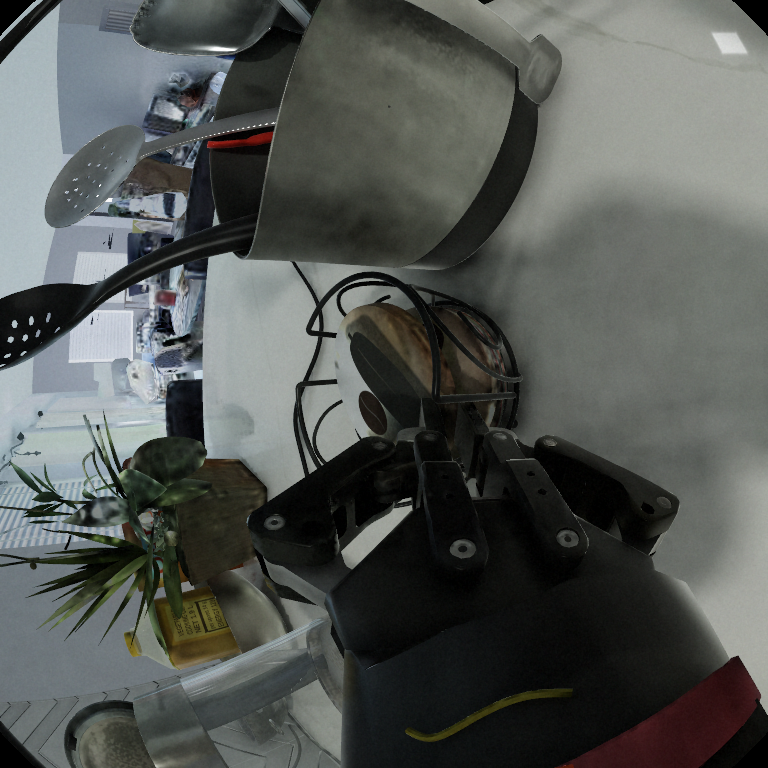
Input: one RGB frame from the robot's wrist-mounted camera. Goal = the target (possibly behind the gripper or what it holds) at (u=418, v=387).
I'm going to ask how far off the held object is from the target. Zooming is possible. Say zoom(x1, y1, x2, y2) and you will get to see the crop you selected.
zoom(270, 270, 580, 580)
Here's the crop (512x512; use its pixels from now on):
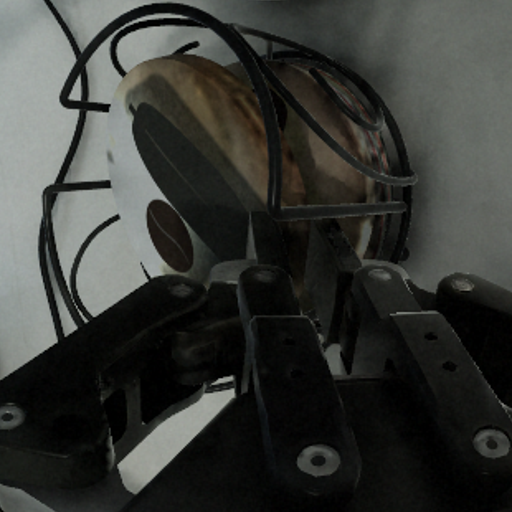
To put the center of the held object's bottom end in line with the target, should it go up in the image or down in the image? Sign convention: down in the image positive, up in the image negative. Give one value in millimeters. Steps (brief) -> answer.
Leading end at [204, 195], target at [245, 193]
Gap along the axis ≈ 20.8 mm
Pushed straight on, it lands at [243, 192]
Its miss has a component of 0.7 px up in the image
Scale that way ≈ 2.7 px/mm
Offset = 0.7 / 2.7 = 0.3 mm
Answer: 0.3
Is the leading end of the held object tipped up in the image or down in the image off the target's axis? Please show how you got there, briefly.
Leading end at [204, 195]
10 mm back along its center line: [181, 204]
If it were straight, that would be at [183, 197]
The difference has a component of 7.8 px down in the image
At about 2.99 px/mm, that's 7.8 / 2.99 = 2.6 mm
Its rear end leans asin(2.6 / 10) = 15° that way, so its leading end points up in the image
Answer: up
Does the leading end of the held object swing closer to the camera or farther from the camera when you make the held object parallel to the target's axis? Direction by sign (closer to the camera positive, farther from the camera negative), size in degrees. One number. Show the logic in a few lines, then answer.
Leading end at [204, 195]
10 mm back along its center line: [181, 204]
If it were straight, that would be at [183, 197]
The difference has a component of 3.3 px farther from the camera
At about 2.03 px/mm, that's 3.3 / 2.03 = 1.6 mm
Its rear end leans asin(1.6 / 10) = 9° that way, so its leading end points closer to the camera
Answer: -9
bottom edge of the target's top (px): [253, 325]
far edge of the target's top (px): [157, 199]
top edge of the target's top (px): [235, 60]
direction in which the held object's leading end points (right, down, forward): [0.78, -0.31, 0.54]
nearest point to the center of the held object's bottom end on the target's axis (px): [205, 196]
